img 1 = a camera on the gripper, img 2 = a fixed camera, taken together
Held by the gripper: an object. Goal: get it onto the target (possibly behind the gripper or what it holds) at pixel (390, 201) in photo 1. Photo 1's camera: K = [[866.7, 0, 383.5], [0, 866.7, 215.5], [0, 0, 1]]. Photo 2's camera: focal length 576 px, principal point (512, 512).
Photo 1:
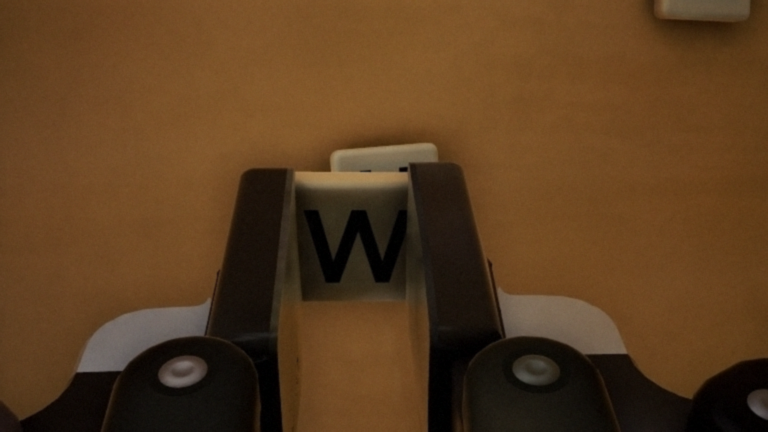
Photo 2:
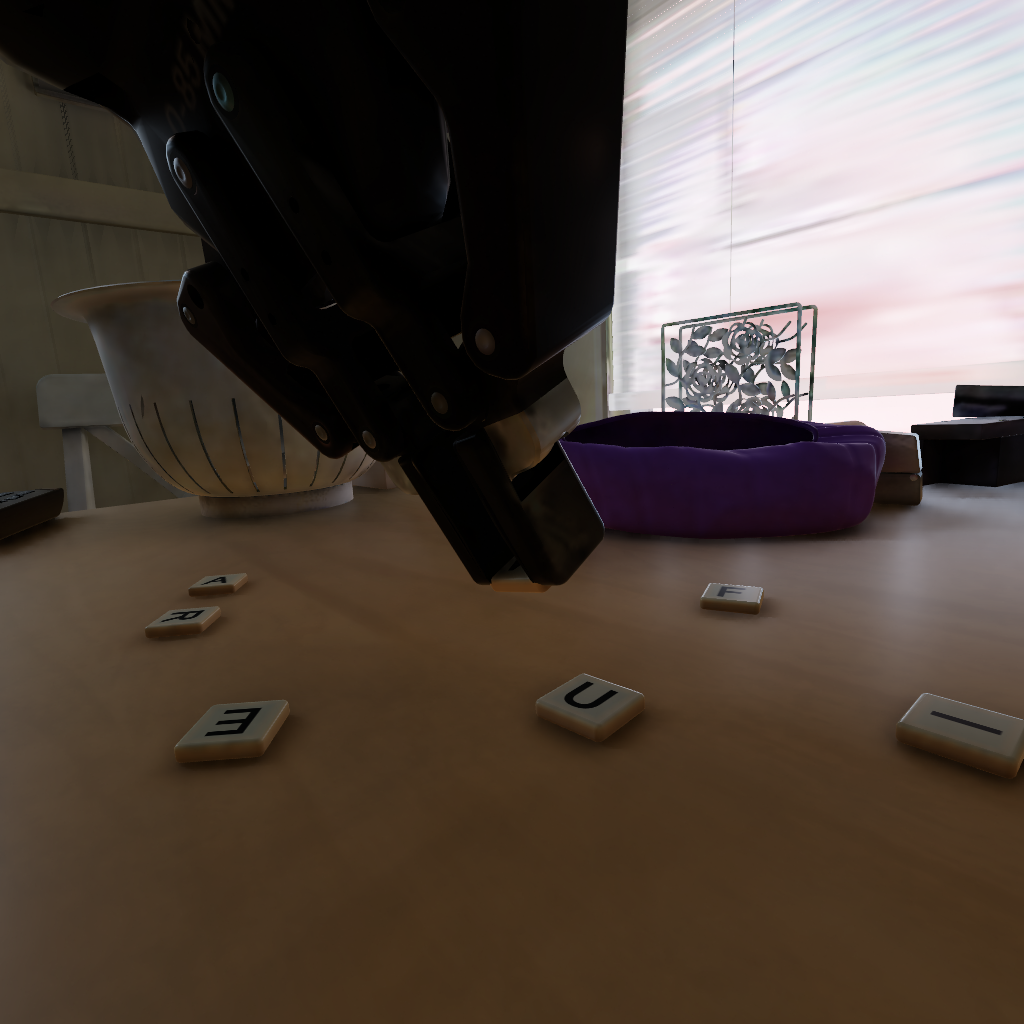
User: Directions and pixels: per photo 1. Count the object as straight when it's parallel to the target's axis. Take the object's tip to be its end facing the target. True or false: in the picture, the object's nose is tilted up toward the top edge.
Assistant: True
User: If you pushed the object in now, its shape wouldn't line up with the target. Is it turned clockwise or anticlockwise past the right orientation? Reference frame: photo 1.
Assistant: It's turned clockwise past it.
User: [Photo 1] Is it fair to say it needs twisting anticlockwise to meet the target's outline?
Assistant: Yes
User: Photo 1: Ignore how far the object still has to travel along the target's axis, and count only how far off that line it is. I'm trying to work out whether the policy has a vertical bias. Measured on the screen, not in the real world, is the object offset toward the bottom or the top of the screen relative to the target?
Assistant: Bottom
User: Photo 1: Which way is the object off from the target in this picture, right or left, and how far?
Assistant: Left, 12.5 mm
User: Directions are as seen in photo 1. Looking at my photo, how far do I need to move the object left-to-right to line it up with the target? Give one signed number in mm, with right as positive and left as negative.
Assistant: +12.5 mm
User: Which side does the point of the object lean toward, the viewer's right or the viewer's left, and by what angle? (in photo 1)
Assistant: The viewer's right, 10.3°
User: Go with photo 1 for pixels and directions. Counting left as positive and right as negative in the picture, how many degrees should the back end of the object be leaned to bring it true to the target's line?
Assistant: -10.3°
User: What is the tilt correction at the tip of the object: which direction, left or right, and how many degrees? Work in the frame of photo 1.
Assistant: Left, 10.3°
